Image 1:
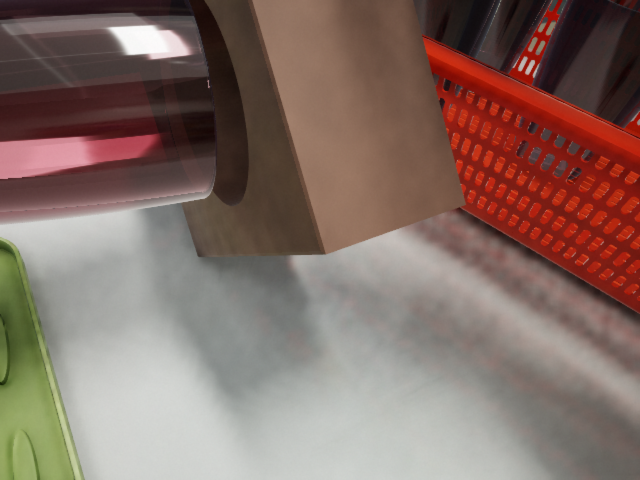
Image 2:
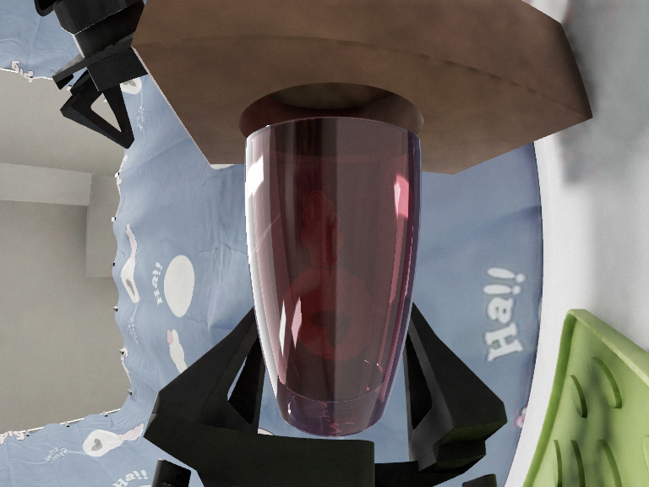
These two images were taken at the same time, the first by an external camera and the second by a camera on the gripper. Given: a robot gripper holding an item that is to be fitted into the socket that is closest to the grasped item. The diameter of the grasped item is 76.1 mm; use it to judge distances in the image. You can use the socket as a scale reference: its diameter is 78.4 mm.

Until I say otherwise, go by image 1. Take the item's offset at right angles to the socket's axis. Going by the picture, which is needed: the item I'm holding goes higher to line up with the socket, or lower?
lower
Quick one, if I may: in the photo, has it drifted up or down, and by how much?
Up, 4.0 mm
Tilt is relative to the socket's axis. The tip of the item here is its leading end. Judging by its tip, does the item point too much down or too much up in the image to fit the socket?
down
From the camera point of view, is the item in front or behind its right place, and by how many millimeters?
Behind, 2.7 mm
